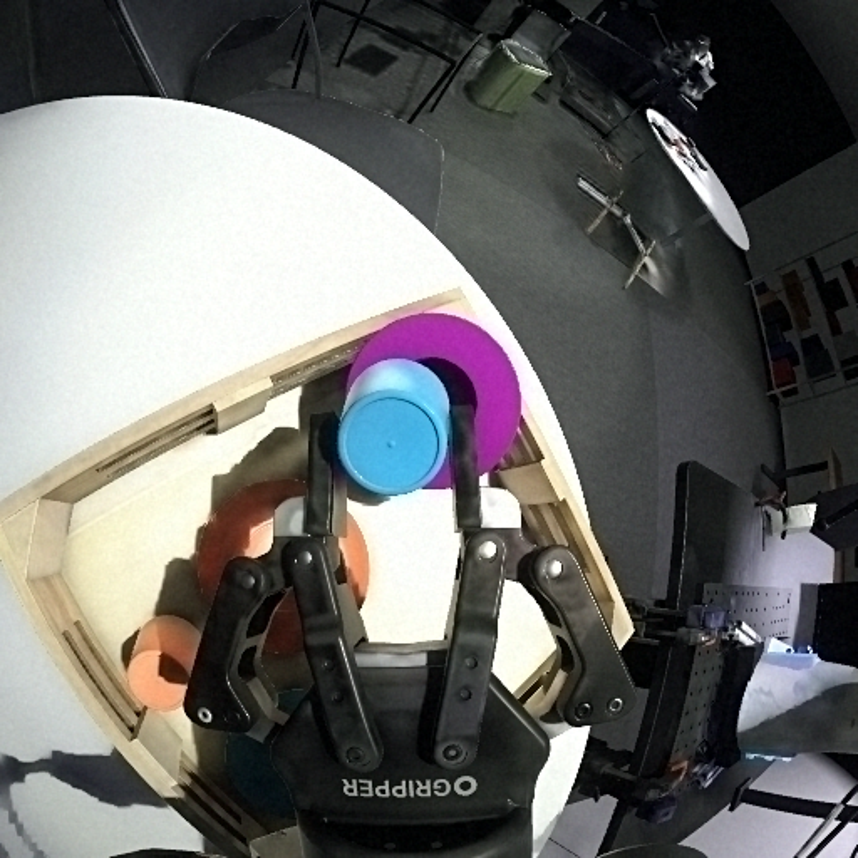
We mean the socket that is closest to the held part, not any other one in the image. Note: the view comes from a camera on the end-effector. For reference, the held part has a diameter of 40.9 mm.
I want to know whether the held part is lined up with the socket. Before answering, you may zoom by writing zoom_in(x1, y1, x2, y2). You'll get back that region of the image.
zoom_in(290, 280, 530, 520)
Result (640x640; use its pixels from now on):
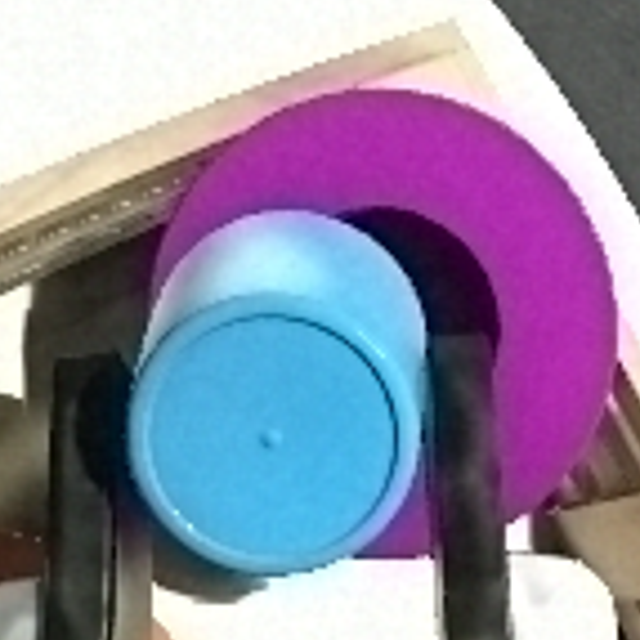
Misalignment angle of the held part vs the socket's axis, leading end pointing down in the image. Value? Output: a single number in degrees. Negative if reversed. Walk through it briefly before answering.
Leading end at x=288, y=349
50 mm back along its center line: x=271, y=432
If it were straight, that would be at x=195, y=407
The difference has a component of 24.5 px down in the image
At about 9.44 px/mm, that's 24.5 / 9.44 = 2.6 mm
Its rear end leans asin(2.6 / 50) = 3° that way, so its leading end points up in the image
So: -3
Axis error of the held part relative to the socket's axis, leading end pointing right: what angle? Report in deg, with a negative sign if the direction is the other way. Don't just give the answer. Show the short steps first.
Leading end at x=288, y=349
50 mm back along its center line: x=271, y=432
If it were straight, that would be at x=195, y=407
The difference has a component of 73.8 px right
At about 9.3 px/mm, that's 73.8 / 9.3 = 7.9 mm
Its rear end leans asin(7.9 / 50) = 9° that way, so its leading end points left
So: -9
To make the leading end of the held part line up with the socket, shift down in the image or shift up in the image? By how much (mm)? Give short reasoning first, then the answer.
Leading end at x=288, y=349, socket at x=376, y=330
Gap along the axis ≈ 33.6 mm
Pushed straight in, it lands at x=324, y=326
Its miss has a component of 2.9 px up in the image
Scale that way ≈ 5.64 px/mm
Offset = 2.9 / 5.64 = 0.5 mm
So: down, 0.5 mm
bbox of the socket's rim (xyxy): [256, 207, 499, 450]
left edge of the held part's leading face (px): x=150, y=351
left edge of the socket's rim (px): x=255, y=328
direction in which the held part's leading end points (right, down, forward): [-0.04, -0.22, 0.98]
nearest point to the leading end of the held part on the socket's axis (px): x=349, y=353
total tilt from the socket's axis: 10°
